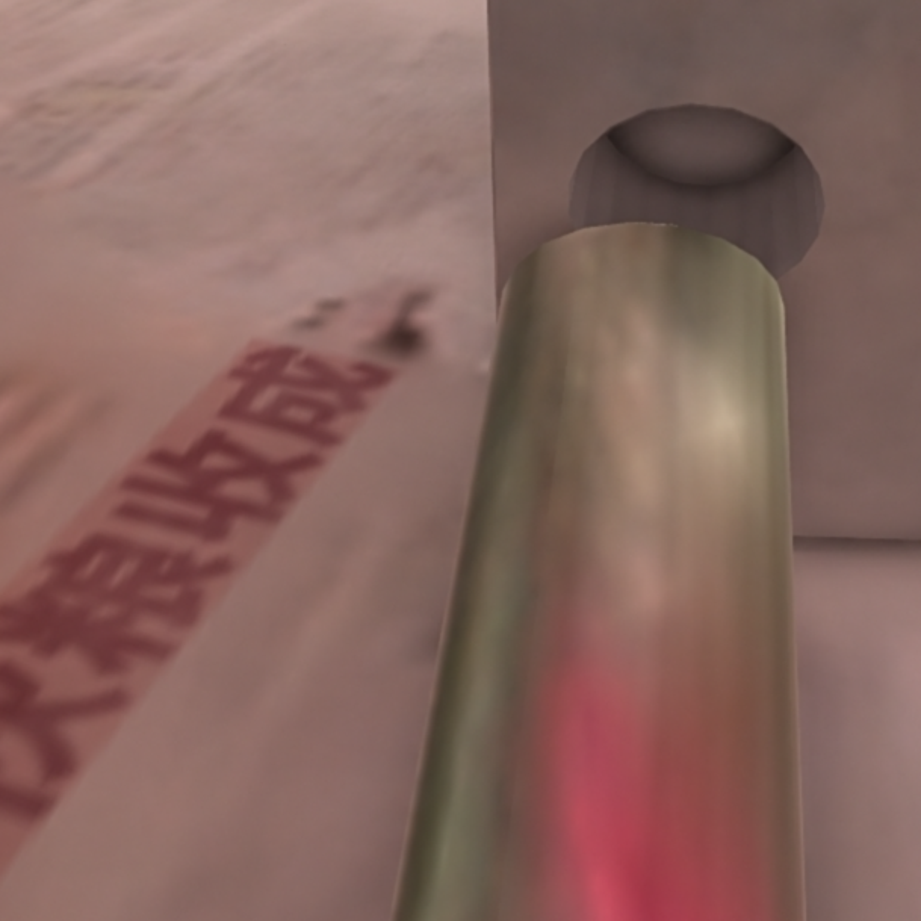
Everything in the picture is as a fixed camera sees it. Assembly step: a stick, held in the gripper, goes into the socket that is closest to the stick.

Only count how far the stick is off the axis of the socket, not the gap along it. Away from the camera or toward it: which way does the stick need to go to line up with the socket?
away
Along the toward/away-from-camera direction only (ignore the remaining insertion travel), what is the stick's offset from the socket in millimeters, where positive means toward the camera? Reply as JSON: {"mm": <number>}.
{"mm": 2.5}
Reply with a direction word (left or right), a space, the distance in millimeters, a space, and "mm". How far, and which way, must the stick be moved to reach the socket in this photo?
right 3.8 mm
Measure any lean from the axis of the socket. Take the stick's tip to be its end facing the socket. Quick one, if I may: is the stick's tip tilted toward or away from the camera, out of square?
Toward
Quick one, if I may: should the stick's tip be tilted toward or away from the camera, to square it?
Away
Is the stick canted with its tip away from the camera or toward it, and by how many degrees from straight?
Tip toward the camera, 9°
